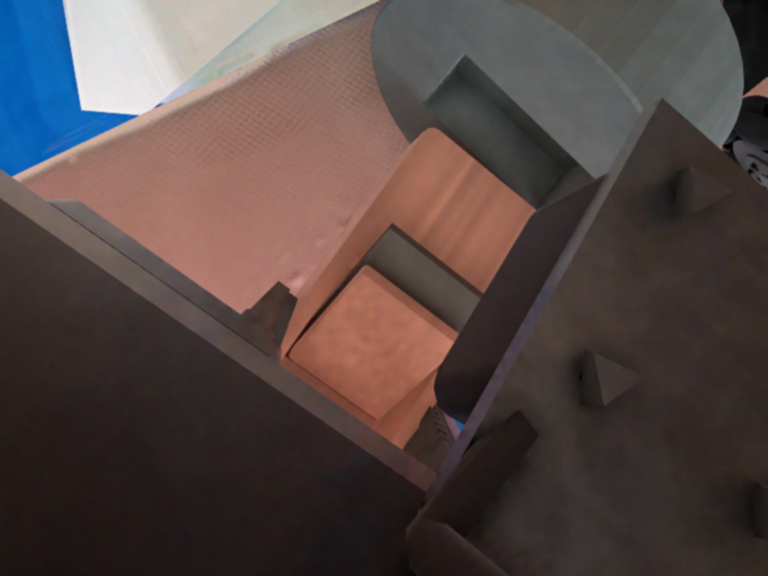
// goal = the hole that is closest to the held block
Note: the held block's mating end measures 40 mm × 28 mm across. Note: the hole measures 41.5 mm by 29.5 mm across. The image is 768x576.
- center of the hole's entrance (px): (503, 140)
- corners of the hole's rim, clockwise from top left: (463, 52), (599, 183), (536, 211), (421, 104)
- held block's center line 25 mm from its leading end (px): (420, 258)
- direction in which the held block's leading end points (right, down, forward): [0.55, -0.80, 0.25]
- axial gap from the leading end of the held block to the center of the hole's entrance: 4.3 mm
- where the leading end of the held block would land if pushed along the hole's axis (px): (477, 175)
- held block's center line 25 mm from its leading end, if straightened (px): (413, 253)

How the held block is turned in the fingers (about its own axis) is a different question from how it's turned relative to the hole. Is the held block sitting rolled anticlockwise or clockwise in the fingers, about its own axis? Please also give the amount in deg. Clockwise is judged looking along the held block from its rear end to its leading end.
1° clockwise

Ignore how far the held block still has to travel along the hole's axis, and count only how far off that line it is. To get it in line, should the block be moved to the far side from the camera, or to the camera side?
To the camera side, 23.2 mm.

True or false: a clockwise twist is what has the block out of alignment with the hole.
True

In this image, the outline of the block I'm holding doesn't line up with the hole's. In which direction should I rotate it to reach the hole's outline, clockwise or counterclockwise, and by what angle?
Counterclockwise, 2°.

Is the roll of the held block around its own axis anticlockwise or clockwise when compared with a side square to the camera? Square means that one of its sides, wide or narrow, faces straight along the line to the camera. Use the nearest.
clockwise

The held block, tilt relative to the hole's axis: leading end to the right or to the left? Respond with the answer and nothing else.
left

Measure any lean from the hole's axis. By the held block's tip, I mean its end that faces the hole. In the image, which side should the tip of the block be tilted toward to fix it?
Right

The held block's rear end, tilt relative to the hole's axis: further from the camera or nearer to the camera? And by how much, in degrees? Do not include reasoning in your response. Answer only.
1° nearer

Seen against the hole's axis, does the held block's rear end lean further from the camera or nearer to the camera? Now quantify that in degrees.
1° nearer
